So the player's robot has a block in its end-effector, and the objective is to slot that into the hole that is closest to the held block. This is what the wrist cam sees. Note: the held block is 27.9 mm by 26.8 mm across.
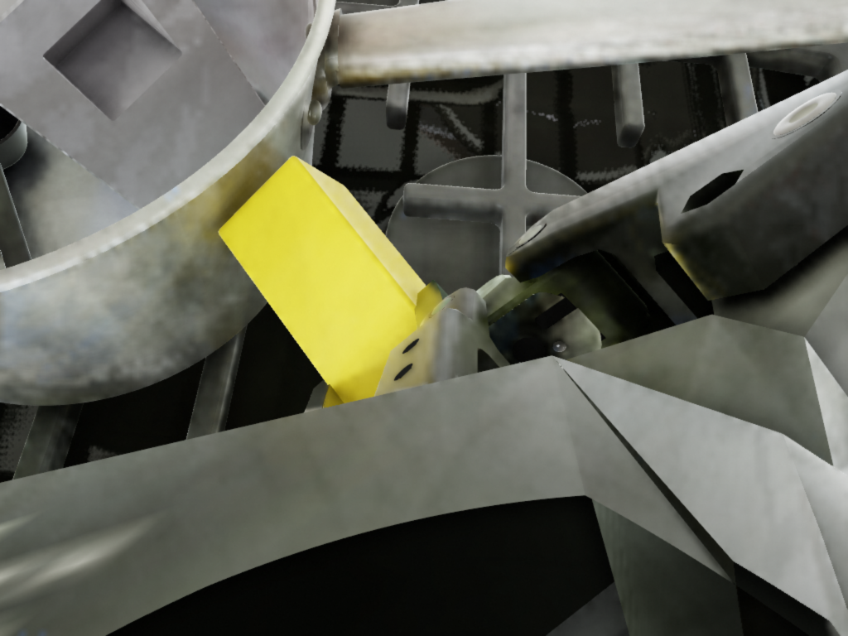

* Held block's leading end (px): (283, 206)
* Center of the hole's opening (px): (118, 55)
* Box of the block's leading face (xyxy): [214, 152, 344, 251]
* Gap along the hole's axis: 67.0 mm
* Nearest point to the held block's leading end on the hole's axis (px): (274, 194)
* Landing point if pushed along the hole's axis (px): (130, 70)
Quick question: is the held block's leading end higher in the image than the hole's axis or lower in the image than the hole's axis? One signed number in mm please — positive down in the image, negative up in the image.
+0.8
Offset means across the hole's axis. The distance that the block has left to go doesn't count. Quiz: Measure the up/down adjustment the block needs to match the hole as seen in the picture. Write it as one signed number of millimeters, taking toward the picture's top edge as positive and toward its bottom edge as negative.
+0.8 mm
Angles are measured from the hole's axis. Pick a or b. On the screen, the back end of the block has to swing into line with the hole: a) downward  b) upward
b
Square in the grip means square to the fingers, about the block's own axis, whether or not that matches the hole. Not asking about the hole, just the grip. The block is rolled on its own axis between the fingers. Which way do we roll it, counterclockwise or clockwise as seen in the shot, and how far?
Clockwise, 5°
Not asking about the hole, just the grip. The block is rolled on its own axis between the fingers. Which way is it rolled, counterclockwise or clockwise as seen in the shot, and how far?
Counterclockwise, 5°
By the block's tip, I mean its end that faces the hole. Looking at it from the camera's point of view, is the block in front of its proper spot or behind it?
behind
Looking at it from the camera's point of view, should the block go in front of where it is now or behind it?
front
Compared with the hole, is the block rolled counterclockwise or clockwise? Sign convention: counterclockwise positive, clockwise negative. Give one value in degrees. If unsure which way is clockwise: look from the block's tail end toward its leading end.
+14
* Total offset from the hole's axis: 6.4 mm
